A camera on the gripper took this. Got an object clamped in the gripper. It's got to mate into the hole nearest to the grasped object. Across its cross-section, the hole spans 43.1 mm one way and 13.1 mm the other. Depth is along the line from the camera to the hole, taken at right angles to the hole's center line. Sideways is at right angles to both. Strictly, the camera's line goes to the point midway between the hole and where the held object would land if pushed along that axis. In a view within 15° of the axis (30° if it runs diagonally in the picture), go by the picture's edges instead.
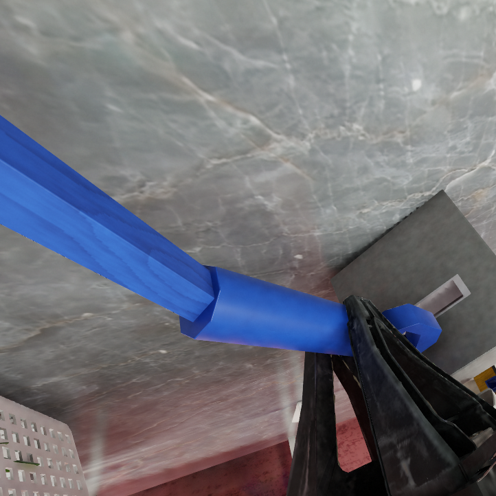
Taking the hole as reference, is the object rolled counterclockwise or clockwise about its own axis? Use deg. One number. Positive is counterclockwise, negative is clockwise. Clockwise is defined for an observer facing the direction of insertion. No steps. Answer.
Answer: -1
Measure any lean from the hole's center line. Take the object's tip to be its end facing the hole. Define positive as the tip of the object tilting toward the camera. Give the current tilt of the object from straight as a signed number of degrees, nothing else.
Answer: 3
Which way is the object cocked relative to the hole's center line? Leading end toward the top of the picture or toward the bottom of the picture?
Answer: Up
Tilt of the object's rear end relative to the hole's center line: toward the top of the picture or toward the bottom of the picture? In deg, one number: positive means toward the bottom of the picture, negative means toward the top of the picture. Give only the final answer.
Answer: 6
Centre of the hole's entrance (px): (428, 308)
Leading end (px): (415, 344)
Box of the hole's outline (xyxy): [396, 279, 463, 337]
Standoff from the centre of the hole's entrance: 6 mm
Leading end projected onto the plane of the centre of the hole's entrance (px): (419, 346)
